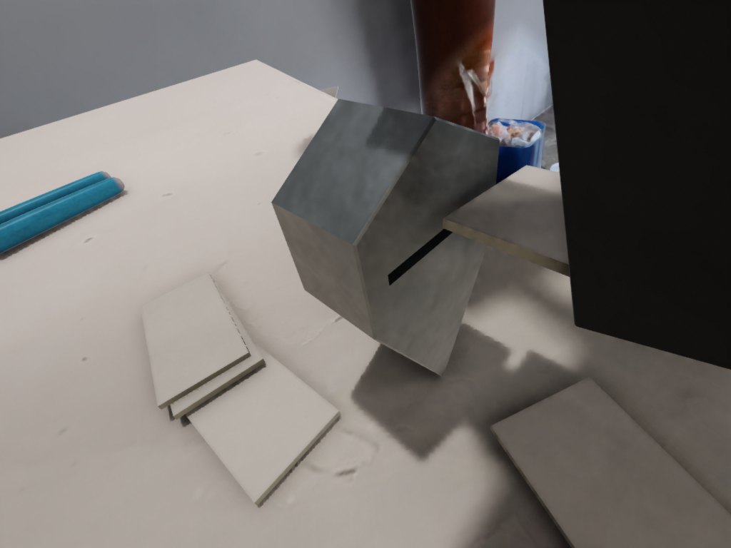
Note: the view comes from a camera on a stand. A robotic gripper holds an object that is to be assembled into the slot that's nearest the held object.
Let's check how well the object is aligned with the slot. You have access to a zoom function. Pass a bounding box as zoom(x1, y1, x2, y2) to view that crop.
zoom(350, 20, 620, 290)
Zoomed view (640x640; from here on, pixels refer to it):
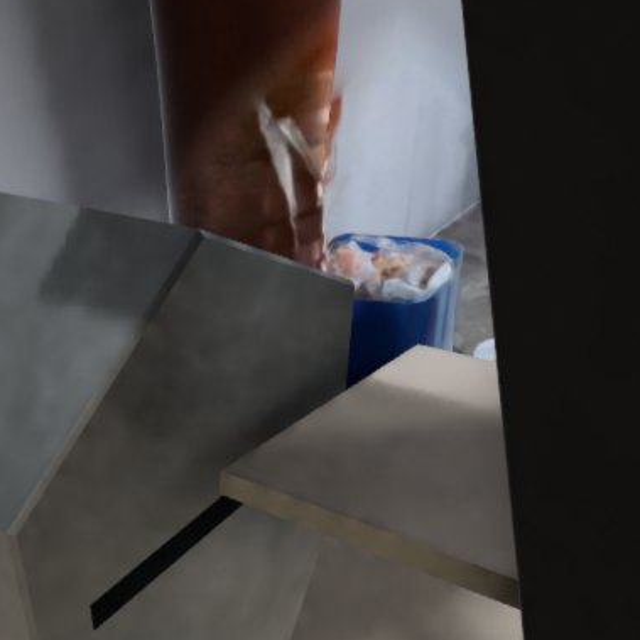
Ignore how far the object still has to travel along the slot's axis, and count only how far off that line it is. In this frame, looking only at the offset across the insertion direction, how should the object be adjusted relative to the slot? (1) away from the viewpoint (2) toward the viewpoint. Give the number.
2
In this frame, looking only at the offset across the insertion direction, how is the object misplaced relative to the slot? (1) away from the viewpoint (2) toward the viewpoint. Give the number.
1
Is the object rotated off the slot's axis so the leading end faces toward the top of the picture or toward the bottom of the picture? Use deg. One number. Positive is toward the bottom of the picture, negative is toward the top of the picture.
+1
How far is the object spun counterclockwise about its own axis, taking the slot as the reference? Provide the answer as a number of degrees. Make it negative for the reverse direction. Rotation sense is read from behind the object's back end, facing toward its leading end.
-7
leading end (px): [328, 411]
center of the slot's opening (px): [211, 517]
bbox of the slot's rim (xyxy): [89, 420, 313, 631]
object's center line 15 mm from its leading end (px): [478, 455]
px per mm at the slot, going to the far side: 4.8
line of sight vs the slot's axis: 61°
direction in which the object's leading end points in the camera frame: [-0.70, -0.39, 0.60]
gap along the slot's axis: 5.8 mm
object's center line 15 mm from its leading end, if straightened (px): [477, 457]
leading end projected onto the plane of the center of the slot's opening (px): [278, 396]
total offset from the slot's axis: 14.3 mm
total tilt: 1°
